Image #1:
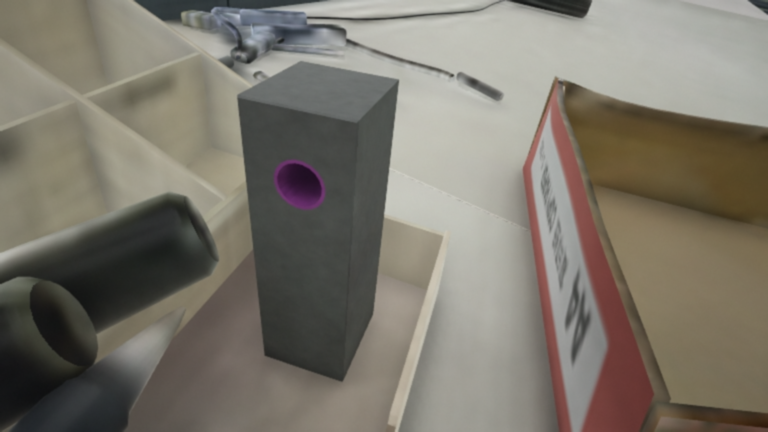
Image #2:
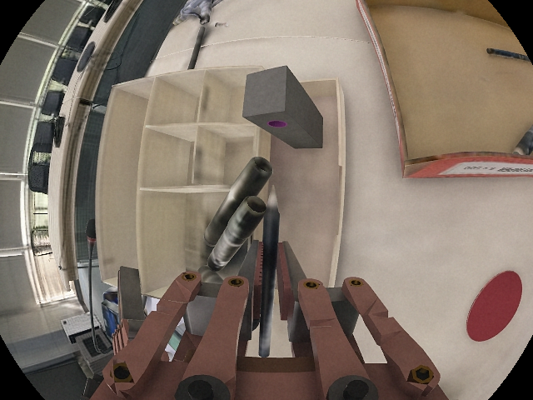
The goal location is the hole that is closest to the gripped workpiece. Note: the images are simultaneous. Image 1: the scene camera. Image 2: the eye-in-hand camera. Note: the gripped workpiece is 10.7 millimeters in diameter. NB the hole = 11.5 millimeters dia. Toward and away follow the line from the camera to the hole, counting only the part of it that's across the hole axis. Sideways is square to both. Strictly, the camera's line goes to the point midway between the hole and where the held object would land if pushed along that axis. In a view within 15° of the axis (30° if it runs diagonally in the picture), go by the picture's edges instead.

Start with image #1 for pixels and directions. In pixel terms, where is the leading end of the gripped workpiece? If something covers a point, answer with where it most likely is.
(183, 308)

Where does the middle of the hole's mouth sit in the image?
(299, 185)

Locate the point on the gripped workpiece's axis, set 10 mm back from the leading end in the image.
(139, 356)

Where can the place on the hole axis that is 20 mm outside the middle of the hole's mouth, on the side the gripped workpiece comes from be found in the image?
(254, 232)

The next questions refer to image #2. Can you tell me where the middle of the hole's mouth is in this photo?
(277, 124)

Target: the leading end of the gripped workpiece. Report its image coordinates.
(273, 184)

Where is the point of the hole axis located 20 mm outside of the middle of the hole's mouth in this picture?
(275, 153)

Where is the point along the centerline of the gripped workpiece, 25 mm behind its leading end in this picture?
(271, 223)

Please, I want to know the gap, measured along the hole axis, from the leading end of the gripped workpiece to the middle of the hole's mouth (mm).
40.2

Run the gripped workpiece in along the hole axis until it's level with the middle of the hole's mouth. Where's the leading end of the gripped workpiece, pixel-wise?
(276, 125)

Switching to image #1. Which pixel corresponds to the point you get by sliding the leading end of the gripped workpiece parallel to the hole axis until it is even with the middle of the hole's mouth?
(293, 192)

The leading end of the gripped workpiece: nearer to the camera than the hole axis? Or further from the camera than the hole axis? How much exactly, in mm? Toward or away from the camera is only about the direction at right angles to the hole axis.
2.8 mm further

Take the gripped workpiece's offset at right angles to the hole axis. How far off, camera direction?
2.8 mm too far from the camera.

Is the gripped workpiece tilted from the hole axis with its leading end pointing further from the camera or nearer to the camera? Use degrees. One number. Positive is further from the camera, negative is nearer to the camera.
-1

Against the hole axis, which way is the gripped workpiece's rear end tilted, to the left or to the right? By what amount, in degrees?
1° right

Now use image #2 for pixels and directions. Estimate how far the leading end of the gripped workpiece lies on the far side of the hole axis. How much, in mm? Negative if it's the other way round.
2.8

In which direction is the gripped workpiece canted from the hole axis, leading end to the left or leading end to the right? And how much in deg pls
1° left
